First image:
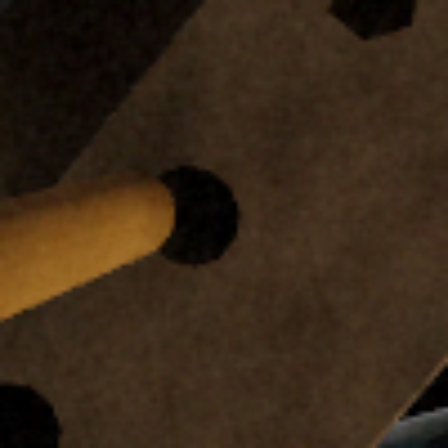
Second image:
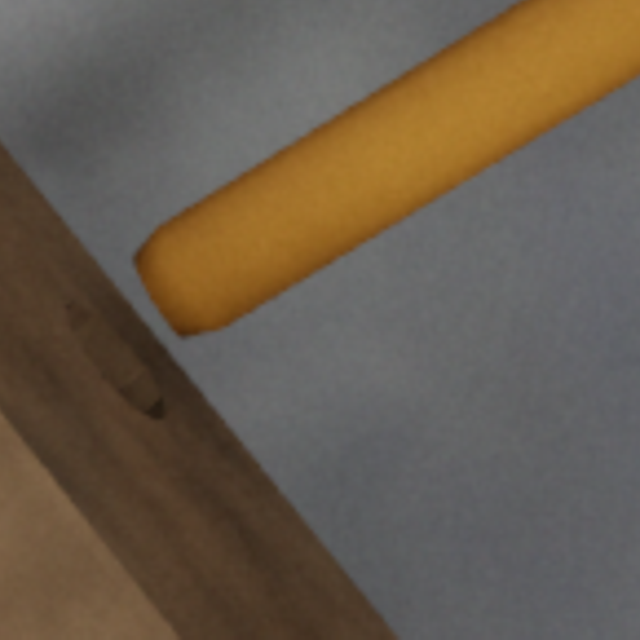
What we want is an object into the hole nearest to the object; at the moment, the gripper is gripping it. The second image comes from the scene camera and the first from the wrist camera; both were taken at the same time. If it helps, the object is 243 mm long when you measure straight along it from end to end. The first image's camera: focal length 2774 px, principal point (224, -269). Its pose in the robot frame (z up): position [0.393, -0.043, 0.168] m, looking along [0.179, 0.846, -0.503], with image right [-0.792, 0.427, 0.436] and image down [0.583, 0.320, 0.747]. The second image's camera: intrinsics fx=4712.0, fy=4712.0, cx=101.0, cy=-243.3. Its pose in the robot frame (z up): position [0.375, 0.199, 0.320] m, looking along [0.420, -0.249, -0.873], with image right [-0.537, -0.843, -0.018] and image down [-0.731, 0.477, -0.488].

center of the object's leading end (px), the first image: (137, 211)
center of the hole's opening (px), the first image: (189, 216)
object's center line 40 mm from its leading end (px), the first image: (18, 252)
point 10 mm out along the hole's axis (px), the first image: (164, 248)
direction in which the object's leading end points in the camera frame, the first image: [0.16, 0.11, 0.98]
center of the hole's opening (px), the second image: (116, 361)
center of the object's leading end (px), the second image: (159, 296)
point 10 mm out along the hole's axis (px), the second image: (256, 242)
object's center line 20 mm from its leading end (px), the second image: (476, 102)
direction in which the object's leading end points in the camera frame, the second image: [-0.84, 0.53, 0.12]
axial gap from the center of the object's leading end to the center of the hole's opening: 3.2 mm
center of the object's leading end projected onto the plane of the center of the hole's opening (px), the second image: (115, 333)
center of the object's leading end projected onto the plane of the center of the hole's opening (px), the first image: (146, 201)

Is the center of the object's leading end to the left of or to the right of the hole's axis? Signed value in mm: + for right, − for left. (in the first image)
-3.5

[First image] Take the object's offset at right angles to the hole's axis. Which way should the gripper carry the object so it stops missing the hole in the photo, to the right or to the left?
It should carry it to the right.

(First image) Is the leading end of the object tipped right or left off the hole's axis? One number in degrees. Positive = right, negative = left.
-1

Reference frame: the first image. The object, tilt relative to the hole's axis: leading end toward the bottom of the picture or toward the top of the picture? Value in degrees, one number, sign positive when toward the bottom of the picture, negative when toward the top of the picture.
10

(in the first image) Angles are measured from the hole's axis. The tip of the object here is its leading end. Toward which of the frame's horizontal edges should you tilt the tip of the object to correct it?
Toward the top edge
